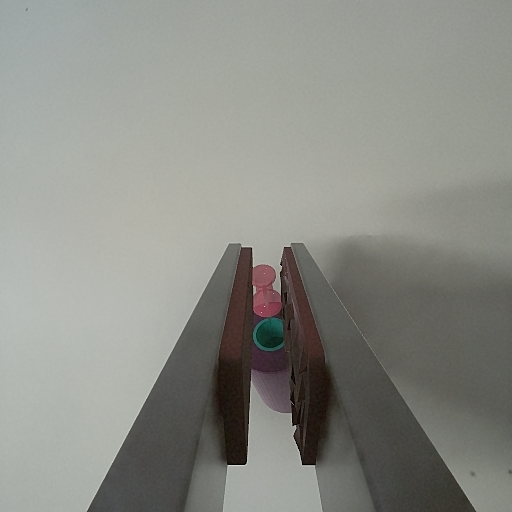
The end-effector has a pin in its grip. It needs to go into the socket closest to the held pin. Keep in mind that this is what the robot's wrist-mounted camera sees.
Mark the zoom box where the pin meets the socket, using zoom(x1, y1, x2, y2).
zoom(180, 250, 310, 380)
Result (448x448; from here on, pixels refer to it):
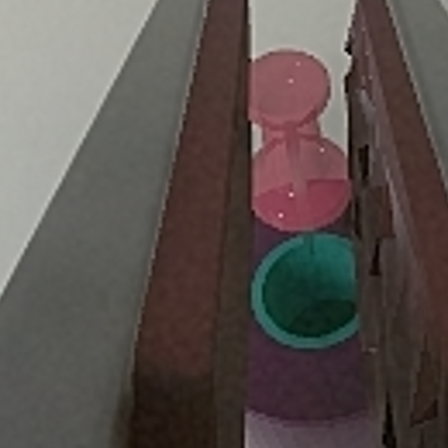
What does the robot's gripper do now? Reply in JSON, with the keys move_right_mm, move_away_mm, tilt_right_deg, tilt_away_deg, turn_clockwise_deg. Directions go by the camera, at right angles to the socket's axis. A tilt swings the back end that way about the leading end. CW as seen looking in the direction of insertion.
{"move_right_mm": -0.7, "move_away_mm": -2.4, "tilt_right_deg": -5, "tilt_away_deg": 1, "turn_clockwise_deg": 0}
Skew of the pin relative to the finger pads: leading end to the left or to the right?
right
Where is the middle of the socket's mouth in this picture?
(313, 287)
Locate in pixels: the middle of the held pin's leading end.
(311, 256)
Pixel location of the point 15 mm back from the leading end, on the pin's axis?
(294, 153)
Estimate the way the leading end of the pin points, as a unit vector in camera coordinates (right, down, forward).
[0.13, 0.72, 0.69]
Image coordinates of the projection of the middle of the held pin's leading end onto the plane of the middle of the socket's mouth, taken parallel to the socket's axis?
(314, 263)
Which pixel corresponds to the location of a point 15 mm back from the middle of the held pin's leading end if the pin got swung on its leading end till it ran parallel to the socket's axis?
(279, 155)
